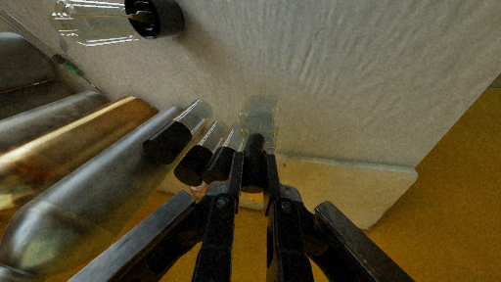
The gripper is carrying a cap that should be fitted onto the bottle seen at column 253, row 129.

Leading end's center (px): [253, 156]
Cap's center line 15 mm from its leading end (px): [252, 173]
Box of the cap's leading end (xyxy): [241, 149, 265, 161]
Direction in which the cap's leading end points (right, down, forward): [0.05, -0.82, 0.57]
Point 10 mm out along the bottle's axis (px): [251, 135]
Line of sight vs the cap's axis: 61°
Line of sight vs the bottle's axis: 36°
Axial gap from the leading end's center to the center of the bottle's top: 2.84 cm
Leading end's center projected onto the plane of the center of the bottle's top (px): [259, 135]

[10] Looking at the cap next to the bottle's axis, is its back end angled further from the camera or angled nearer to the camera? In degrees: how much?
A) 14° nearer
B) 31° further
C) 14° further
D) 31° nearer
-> C

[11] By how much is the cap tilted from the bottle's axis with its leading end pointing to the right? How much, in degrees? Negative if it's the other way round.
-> -13

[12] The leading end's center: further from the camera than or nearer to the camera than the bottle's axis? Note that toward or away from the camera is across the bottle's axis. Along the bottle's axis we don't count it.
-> Further

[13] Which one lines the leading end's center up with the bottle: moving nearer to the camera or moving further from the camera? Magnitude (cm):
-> Nearer, 0.46 cm
